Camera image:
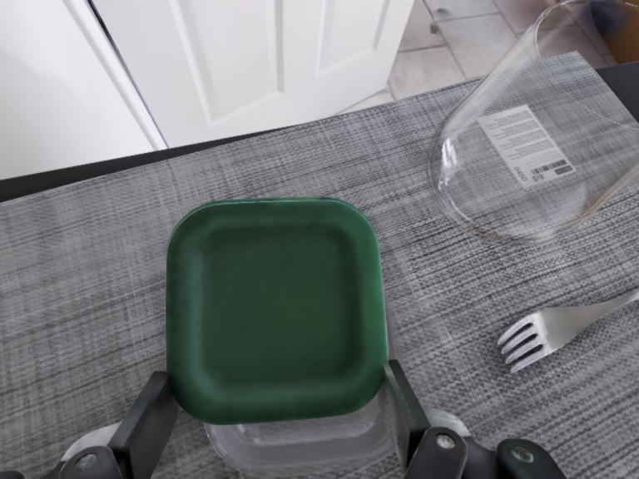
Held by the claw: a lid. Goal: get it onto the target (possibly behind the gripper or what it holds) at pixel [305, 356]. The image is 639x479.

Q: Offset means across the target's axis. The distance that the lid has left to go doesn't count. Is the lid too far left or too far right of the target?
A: left

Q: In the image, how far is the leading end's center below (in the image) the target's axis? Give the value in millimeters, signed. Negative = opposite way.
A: -20.9

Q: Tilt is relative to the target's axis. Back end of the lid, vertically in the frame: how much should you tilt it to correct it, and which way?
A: 14°, up

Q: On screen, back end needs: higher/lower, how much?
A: Higher, 14°
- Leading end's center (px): (277, 302)
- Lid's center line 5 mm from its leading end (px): (277, 303)
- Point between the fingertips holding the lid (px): (281, 366)
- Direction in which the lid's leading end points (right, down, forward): [-0.08, 0.13, 0.99]
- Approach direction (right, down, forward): [-0.08, 0.36, 0.93]

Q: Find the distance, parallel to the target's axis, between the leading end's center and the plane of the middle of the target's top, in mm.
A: Hard to tell when looking along the axis: probably 0 to 16 mm. A side view would help.
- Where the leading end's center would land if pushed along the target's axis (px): (278, 308)
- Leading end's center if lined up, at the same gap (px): (307, 355)
